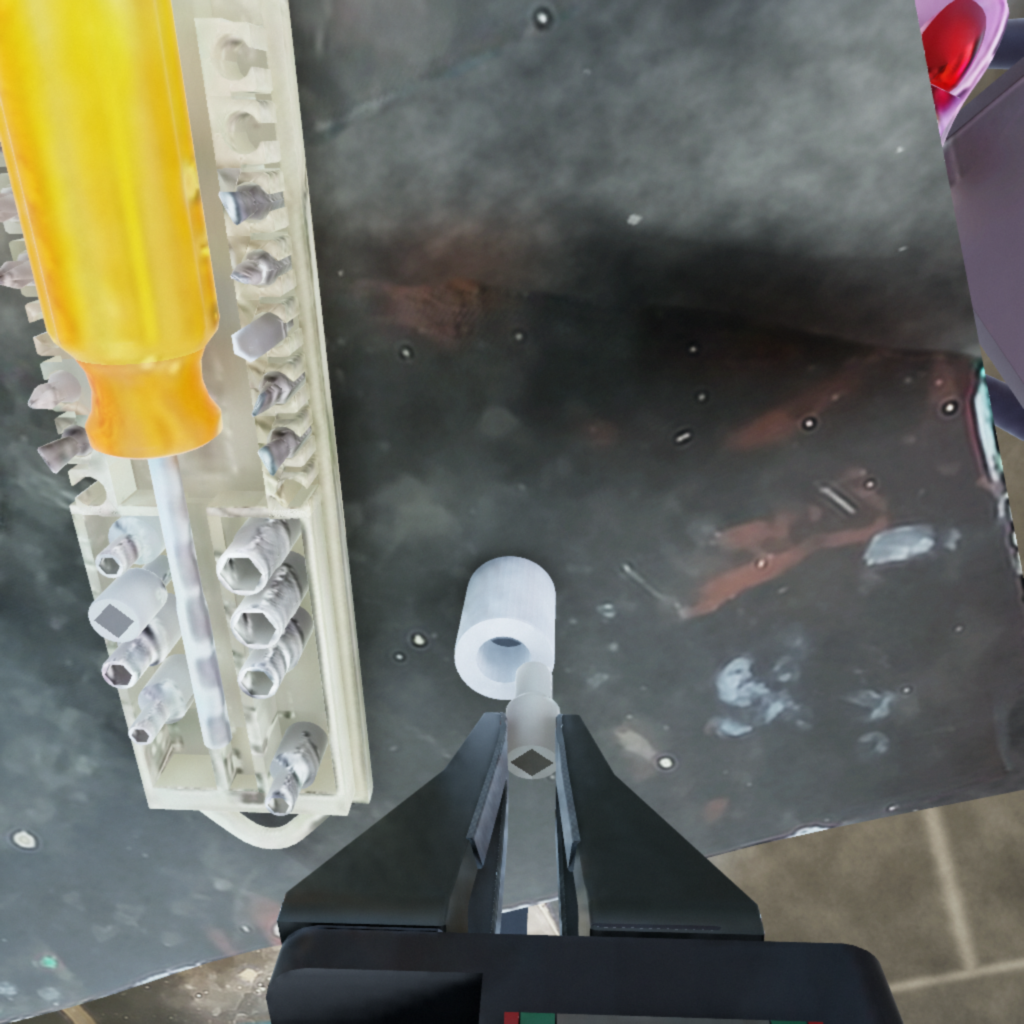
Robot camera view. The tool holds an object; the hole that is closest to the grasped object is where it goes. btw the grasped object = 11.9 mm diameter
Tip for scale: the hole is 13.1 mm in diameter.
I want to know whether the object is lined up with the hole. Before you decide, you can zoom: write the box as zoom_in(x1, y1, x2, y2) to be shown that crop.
zoom_in(420, 610, 630, 820)
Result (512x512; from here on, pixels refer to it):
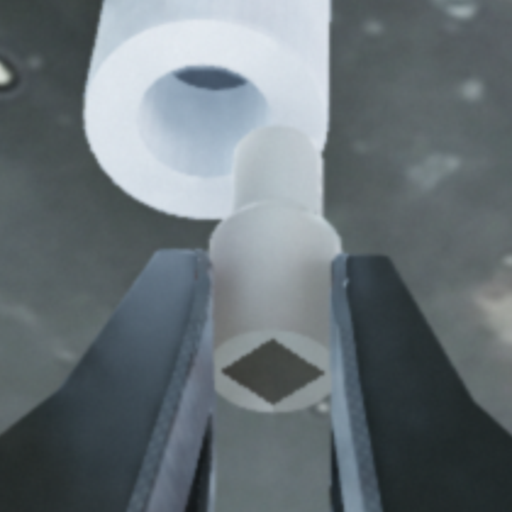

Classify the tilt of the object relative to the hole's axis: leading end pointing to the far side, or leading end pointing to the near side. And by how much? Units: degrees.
near side, 11 degrees

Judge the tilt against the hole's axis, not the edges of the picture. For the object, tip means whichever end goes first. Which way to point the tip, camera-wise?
Away from the camera.

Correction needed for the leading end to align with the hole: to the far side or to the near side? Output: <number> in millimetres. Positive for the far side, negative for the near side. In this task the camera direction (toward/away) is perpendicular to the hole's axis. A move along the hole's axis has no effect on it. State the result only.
-0.6

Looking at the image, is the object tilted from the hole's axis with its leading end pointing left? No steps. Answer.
yes

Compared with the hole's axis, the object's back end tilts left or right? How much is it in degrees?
right, 2 degrees

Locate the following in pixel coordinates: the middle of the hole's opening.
x=204, y=121

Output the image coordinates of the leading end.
x=277, y=154

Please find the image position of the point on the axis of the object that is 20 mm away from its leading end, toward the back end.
x=273, y=325

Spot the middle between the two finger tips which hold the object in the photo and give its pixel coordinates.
x=274, y=312

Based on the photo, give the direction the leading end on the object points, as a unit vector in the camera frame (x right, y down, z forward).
[0.04, -0.59, 0.81]

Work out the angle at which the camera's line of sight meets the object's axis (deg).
47 degrees

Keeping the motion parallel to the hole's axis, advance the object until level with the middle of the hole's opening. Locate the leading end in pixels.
x=278, y=133
